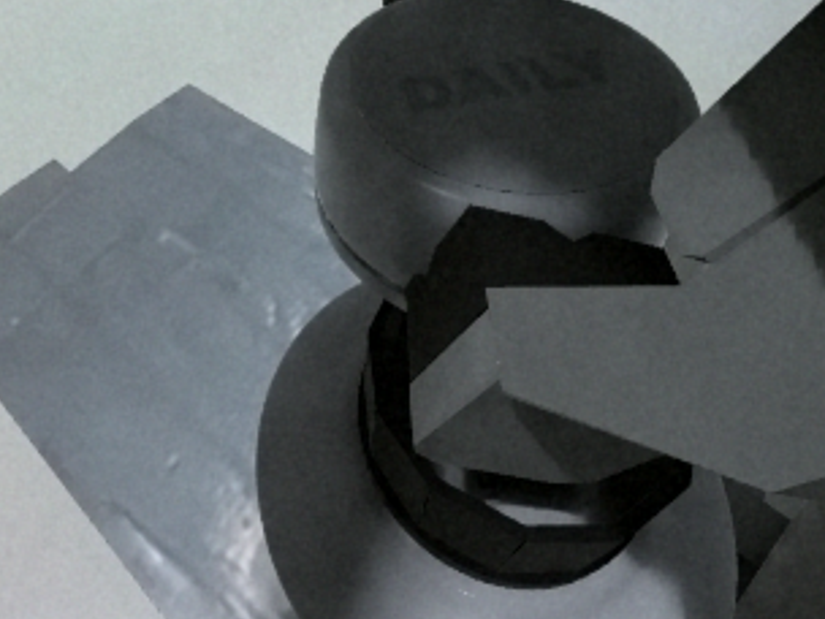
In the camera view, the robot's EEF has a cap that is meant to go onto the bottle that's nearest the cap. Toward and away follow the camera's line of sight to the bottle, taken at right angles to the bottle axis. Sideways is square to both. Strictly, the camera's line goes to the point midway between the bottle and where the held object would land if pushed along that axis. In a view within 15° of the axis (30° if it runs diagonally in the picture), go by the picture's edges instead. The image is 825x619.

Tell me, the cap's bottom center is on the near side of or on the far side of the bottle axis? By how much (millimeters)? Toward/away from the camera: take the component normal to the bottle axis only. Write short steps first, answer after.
Bottom at [474, 190], bottle at [524, 364]
Gap along the axis ≈ 5.9 mm
Pushed straight on, it lands at [466, 218]
Its miss has a component of 114.3 px to the far side
Scale that way ≈ 6.87 px/mm
Offset = 114.3 / 6.87 = 16.6 mm
So: far side, 16.6 mm
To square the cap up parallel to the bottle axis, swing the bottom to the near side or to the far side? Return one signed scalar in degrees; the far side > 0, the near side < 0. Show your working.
Bottom at [474, 190]
10 mm back along its center line: [488, 134]
If it were straight, that would be at [488, 135]
The difference has a component of 1.2 px to the far side
At about 6.19 px/mm, that's 1.2 / 6.19 = 0.2 mm
Its back end leans asin(0.2 / 10) = 1° that way, so its bottom points to the near side
So: 1
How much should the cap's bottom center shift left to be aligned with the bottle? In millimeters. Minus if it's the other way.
-11.5
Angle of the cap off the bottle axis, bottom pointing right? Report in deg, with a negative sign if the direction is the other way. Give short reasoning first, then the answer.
Bottom at [474, 190]
10 mm back along its center line: [488, 134]
If it were straight, that would be at [488, 135]
The difference has a component of 0.1 px right
At about 9.16 px/mm, that's 0.1 / 9.16 = 0.0 mm
Its back end leans asin(0.0 / 10) = 0° that way
So: 0
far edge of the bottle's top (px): [558, 246]
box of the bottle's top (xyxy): [371, 239, 699, 541]
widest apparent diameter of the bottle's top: 360 px
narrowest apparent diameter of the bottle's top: 279 px
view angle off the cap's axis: 42 degrees
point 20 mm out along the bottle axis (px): [575, 266]
